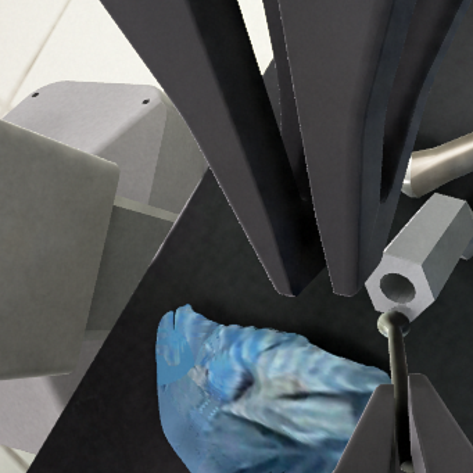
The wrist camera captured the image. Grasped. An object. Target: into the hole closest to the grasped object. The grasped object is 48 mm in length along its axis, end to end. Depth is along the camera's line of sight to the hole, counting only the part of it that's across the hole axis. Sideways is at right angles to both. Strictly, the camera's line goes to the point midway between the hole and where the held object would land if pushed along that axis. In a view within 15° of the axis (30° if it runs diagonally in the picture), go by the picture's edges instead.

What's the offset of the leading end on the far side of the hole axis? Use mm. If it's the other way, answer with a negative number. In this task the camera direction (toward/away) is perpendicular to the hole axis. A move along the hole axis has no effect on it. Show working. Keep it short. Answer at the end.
Leading end at [394, 322], hole at [397, 288]
Gap along the axis ≈ 2.8 mm
Pushed straight in, it lands at [398, 316]
Its miss has a component of 23.0 px further from the camera
Scale that way ≈ 3.28 px/mm
Offset = 23.0 / 3.28 = 7.0 mm
Answer: +7.0
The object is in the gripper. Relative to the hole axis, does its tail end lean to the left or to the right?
Right
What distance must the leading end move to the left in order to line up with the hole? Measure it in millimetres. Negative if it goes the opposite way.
+4.1
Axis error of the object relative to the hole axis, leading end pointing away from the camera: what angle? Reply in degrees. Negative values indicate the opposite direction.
+14
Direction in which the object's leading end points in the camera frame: [0.00, -0.34, 0.94]
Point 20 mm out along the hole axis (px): [365, 332]
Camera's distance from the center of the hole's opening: 14.3 cm
